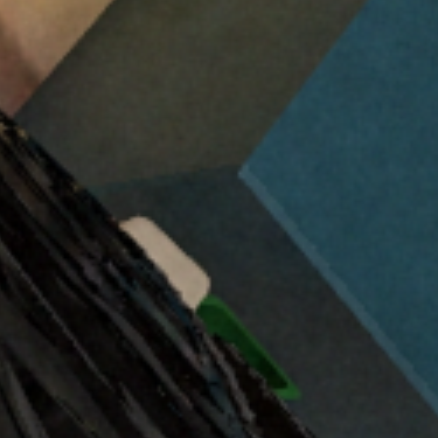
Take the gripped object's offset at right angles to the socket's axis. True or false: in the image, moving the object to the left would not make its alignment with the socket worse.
False

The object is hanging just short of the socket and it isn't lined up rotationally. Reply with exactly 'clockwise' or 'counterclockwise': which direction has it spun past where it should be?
counterclockwise

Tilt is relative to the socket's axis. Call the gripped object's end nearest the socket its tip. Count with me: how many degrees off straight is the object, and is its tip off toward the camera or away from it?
3.3 degrees, toward the camera.

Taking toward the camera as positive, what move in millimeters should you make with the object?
-8 mm
